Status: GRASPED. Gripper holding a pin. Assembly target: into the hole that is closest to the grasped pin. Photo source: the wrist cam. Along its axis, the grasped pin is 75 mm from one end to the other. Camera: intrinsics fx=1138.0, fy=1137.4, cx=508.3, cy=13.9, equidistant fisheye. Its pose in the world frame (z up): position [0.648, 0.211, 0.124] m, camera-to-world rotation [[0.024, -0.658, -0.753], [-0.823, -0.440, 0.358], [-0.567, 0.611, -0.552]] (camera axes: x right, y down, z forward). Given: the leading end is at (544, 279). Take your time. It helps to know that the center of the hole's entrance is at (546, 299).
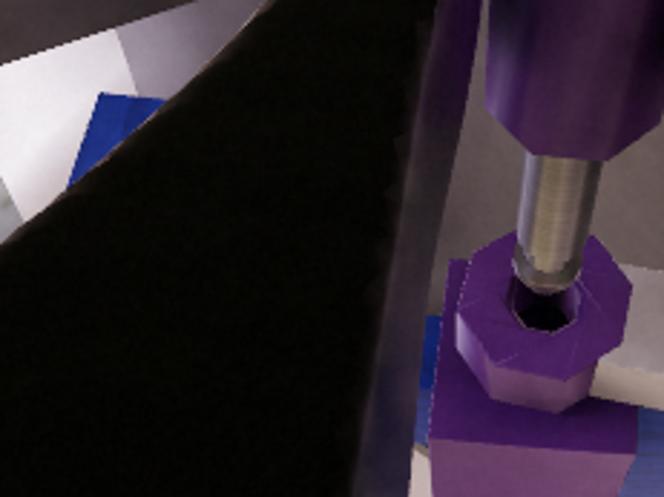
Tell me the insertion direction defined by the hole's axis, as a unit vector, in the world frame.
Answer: [-1.00, 0.00, 0.02]
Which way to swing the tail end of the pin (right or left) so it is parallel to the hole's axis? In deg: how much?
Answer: 1° left
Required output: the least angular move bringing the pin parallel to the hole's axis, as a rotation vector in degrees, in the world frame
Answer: [0, 1, 1]
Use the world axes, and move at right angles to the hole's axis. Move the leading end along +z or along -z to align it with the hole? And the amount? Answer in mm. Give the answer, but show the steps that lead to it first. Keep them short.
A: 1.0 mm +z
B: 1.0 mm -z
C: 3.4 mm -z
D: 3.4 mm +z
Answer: Move right ≈ 0.5 mm, along [-0.01, -0.89, -0.45]
Move farther from the camera ≈ 3.6 mm, along [-0.02, 0.45, -0.89]
z: 0.5 × -0.45 + 3.6 × -0.89 = -3.4 mm
Answer: C
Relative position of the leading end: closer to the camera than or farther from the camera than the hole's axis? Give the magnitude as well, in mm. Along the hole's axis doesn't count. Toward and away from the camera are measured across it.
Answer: 3.6 mm closer
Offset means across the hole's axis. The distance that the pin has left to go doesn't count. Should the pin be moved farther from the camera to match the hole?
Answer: Yes
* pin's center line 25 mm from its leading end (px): (562, 166)
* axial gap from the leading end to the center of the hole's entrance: 11.8 mm
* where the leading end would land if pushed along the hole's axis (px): (539, 323)
